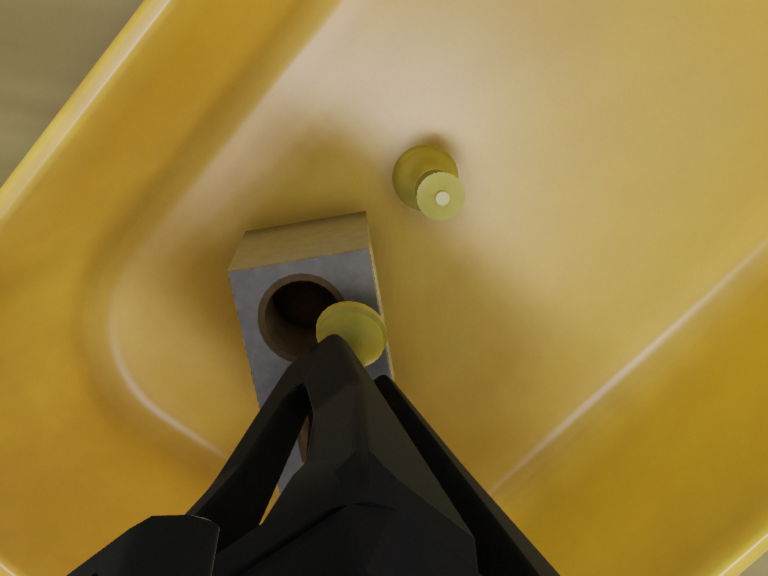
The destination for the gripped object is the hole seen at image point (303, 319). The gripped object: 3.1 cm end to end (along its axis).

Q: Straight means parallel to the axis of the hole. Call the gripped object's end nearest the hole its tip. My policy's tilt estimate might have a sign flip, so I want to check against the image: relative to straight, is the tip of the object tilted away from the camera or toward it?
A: The tip is tilted toward the camera.
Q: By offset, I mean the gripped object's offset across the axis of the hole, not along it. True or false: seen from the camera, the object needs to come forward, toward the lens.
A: False
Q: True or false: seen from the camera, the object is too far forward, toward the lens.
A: True
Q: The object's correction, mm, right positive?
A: -11.0 mm
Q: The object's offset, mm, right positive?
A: 11.0 mm
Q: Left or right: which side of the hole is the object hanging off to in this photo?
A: right
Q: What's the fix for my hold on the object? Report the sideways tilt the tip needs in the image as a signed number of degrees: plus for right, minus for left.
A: -4°
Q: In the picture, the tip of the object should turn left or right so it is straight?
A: left
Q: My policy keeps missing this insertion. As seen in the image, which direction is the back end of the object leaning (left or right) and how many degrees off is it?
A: Left, 4 degrees
